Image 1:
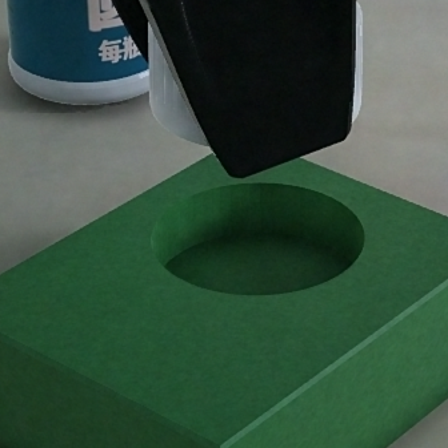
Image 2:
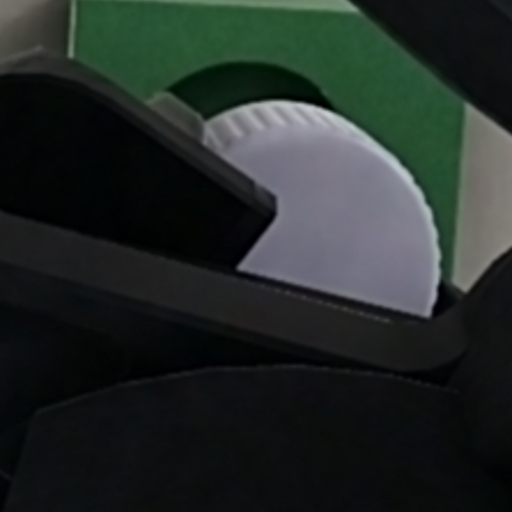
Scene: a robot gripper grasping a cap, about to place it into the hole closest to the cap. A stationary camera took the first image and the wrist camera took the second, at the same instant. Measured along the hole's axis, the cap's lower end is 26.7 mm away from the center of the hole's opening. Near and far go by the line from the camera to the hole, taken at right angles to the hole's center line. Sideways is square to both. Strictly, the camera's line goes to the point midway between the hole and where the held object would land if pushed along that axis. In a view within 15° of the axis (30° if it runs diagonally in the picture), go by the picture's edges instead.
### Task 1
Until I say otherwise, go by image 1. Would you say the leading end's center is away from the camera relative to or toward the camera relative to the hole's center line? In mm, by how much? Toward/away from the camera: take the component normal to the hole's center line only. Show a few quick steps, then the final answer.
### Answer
Image 1: leading end at (255, 104), hole at (258, 236)
Image 2: leading end at (273, 235), hole at (242, 183)
Let g be the gap along the axis, d the offset away from image 1's camera, and s the offset to the right in image 1
s ≈ -0.1 mm
In image 1 it looks 22.4 mm out along the axis: 0.85 g + 0.53 d = 22.4
In image 2 it looks 7.9 mm out along the axis: 0.28 g - 0.96 d - 0.09 s = 7.9
Solving: g = 26.6 mm, d = -0.5 mm
Answer: Toward, 0.5 mm
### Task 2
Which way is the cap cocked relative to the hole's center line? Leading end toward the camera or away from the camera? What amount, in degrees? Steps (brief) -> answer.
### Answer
Leading end at (255, 104)
10 mm back along its center line: (255, 51)
If it were straight, that would be at (255, 52)
The difference has a component of 1.0 px away from the camera
At about 2.66 px/mm, that's 1.0 / 2.66 = 0.4 mm
Its tail end leans asin(0.4 / 10) = 2° that way, so its leading end points toward the camera
Answer: Toward, 2°
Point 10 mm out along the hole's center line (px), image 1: (257, 187)
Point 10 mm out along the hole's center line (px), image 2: (252, 200)
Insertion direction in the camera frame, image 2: [-0.15, -0.07, 0.99]
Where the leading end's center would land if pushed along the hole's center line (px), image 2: (243, 186)
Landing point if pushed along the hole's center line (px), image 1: (257, 237)
